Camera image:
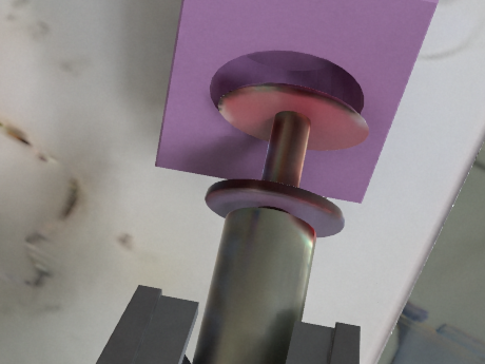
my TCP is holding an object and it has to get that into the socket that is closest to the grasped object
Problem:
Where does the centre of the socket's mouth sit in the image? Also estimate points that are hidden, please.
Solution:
x=286, y=96
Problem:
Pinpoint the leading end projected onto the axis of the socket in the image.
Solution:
x=285, y=108
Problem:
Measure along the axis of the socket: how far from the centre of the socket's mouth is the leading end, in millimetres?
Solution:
3.6 mm
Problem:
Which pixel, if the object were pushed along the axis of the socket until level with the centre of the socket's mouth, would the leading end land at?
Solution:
x=295, y=99
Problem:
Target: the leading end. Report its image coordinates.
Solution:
x=294, y=110
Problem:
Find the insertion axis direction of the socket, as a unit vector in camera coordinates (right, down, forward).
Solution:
[0.10, -0.69, 0.72]
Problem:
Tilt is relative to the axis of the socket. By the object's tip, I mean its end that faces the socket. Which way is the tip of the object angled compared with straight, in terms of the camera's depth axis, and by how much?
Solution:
Toward the camera, 15°
